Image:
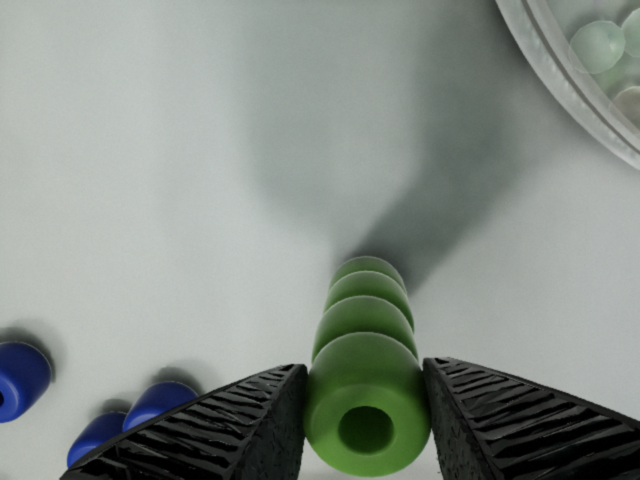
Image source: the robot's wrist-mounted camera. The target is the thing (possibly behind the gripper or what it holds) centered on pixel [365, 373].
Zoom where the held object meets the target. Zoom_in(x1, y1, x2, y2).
zoom_in(290, 290, 470, 470)
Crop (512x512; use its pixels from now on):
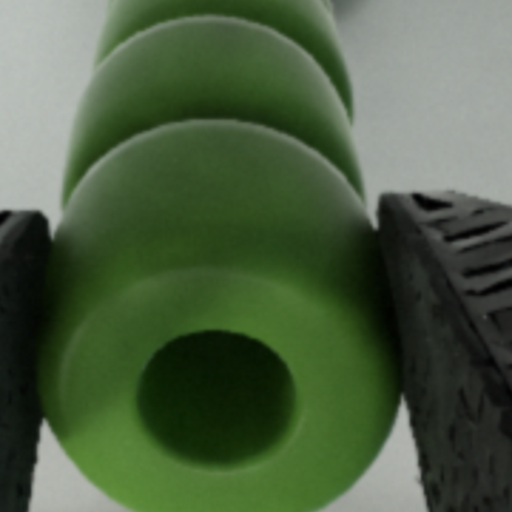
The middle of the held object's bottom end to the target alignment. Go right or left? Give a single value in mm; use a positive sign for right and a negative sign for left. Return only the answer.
0
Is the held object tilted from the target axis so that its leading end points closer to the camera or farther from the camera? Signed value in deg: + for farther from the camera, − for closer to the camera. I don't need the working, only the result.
0.0
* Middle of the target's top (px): (213, 238)
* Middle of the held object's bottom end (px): (214, 246)
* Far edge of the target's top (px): (219, 362)
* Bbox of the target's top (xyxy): [66, 105, 363, 361]
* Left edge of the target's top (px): (66, 242)
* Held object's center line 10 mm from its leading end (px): (215, 320)
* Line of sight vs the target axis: 34.0 degrees
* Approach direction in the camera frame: [0.06, -0.30, 0.95]
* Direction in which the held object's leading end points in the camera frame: [0.08, -0.31, 0.95]
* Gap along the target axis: 2 mm
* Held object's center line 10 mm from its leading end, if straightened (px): (218, 320)
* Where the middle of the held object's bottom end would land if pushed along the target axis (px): (213, 236)
